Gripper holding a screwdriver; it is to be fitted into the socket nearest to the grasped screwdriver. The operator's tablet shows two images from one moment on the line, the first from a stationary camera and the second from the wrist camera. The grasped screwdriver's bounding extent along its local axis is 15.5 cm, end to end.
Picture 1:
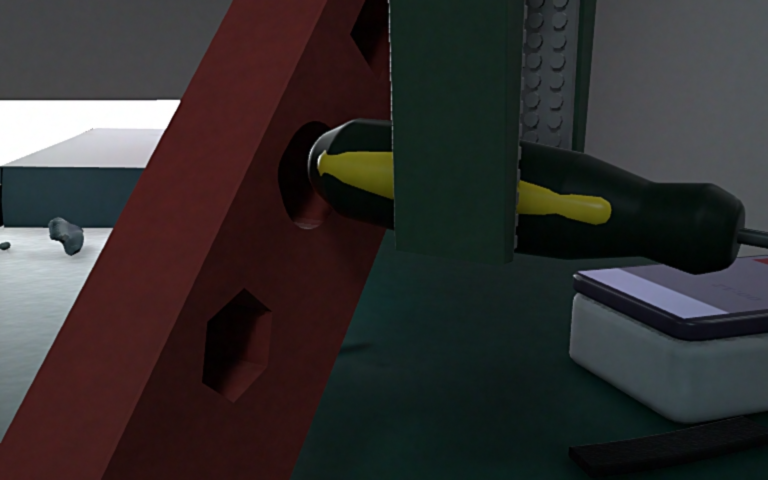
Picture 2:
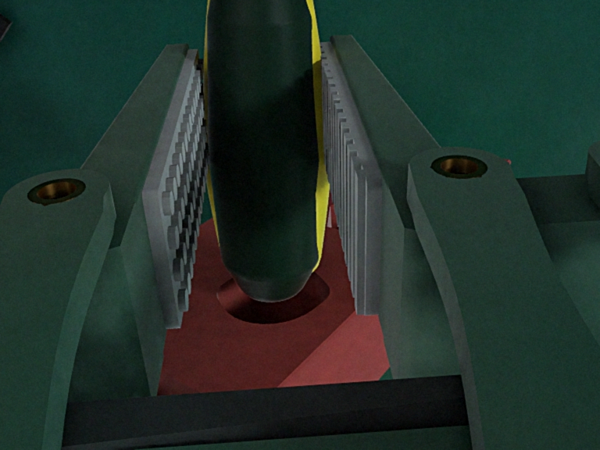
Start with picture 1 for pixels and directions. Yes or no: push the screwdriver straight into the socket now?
No. Tilt the screwdriver's tail end 3° toward the top of the picture and 3° to the far side, pivoting on its leading end. Shift the screwdriver 3.2 mm toward the bottom of the picture and 0.6 mm to the far side. Then push it straight in.
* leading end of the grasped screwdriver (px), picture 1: (321, 162)
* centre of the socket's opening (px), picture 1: (313, 175)
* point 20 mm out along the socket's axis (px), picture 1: (386, 183)
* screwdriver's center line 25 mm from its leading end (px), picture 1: (411, 178)
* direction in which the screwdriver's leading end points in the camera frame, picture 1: [-0.83, -0.19, 0.53]
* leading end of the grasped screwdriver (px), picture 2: (272, 291)
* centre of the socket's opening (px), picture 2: (272, 291)
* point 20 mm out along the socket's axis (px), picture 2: (264, 219)
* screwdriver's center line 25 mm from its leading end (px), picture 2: (268, 194)
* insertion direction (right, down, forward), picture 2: [0.08, 0.87, 0.49]
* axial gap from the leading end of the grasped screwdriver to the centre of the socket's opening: 2.4 mm
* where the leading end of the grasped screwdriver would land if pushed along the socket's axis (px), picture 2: (273, 299)
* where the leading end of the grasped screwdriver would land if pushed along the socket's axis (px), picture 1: (313, 161)
